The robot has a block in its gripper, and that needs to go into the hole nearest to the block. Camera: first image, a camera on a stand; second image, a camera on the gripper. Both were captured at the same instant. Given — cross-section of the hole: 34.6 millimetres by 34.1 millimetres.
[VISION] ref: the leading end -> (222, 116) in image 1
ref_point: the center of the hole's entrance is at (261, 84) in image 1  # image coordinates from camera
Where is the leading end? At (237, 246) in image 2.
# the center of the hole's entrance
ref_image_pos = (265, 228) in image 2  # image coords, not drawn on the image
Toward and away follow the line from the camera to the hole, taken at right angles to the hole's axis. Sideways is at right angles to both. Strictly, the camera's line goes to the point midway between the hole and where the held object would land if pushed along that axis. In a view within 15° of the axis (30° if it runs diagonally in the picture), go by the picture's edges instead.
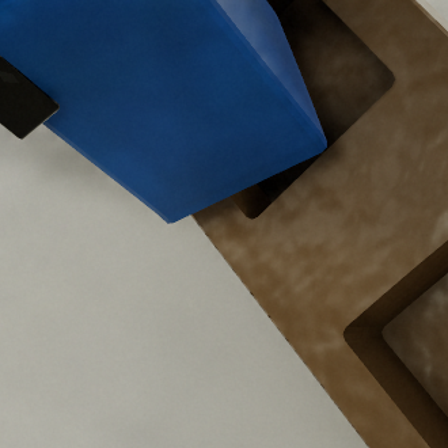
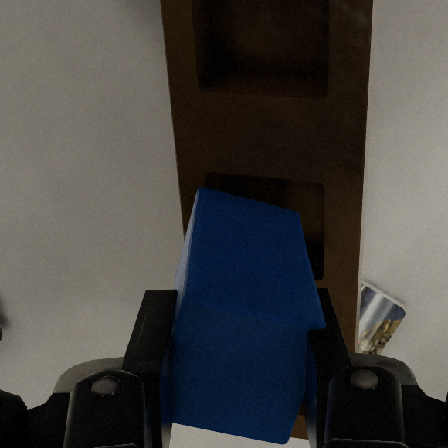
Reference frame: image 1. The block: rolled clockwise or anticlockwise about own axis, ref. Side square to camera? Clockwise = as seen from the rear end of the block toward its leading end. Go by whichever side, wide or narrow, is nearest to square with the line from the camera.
Clockwise
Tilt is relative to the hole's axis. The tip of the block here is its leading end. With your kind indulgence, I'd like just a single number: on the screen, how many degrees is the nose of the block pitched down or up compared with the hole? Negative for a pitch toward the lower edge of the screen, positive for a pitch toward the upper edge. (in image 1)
-16°
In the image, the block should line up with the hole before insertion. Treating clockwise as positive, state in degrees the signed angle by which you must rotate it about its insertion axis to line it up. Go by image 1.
-16°
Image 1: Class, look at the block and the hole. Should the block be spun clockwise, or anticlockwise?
anticlockwise
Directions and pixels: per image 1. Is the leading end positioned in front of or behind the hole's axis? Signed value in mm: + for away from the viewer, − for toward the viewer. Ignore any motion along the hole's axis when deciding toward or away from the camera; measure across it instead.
0.9
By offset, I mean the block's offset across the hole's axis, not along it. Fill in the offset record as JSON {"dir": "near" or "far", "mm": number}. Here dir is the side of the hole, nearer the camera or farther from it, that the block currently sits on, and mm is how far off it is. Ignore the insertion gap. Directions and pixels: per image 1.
{"dir": "far", "mm": 0.9}
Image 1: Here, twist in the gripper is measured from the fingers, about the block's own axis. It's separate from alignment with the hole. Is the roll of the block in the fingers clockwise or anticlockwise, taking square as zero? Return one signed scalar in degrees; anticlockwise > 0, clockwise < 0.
-15
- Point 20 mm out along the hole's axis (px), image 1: (204, 59)
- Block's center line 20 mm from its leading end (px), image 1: (167, 58)
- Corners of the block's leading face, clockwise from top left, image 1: (129, 89), (276, 8), (330, 149), (167, 228)
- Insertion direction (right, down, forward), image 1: [0.56, 0.06, 0.82]
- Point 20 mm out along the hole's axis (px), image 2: (252, 270)
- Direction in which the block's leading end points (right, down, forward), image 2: [-0.04, -0.33, 0.94]
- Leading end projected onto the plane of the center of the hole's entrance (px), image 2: (241, 232)
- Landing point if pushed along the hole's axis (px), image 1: (241, 123)
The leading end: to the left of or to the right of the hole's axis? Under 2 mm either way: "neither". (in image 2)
Left
